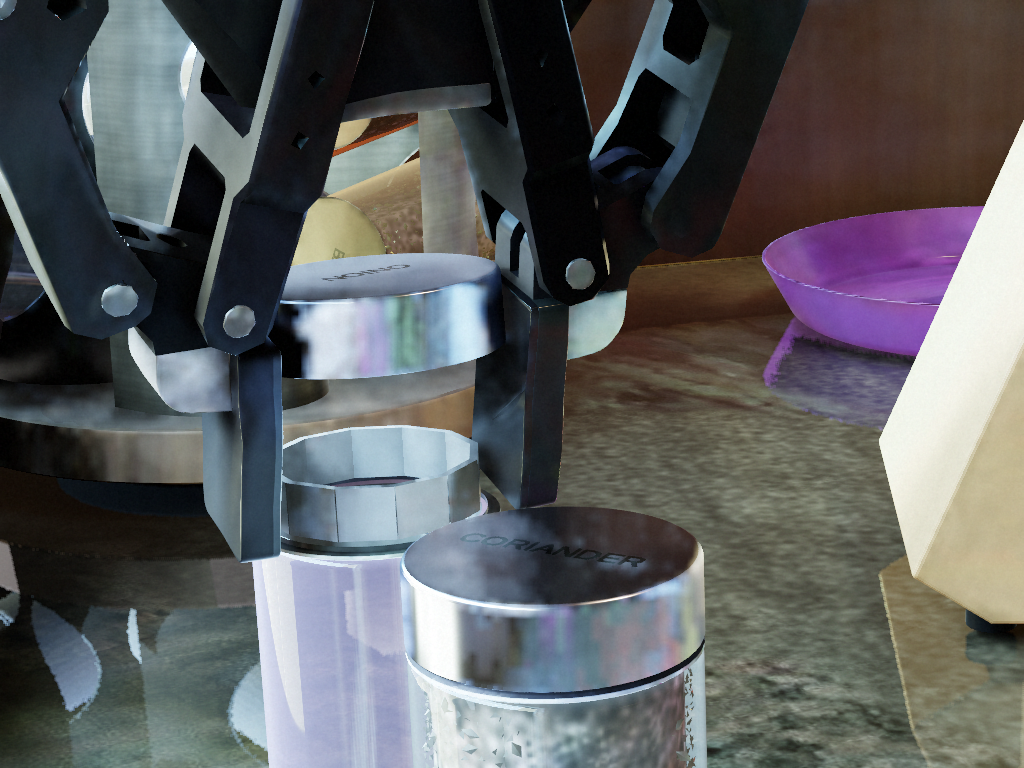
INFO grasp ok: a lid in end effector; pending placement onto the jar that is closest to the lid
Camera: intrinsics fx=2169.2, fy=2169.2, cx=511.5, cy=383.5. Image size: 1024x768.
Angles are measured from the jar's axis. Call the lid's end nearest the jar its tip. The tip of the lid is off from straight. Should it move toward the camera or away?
away
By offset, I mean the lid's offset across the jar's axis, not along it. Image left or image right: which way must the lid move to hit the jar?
Image left
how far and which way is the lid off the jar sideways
1.6 mm right
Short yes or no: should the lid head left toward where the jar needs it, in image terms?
Yes
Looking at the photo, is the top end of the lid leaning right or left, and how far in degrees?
Left, 2°
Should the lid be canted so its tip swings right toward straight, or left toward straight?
Left
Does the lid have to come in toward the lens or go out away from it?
out
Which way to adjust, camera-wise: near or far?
Far.
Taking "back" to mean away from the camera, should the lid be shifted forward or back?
back
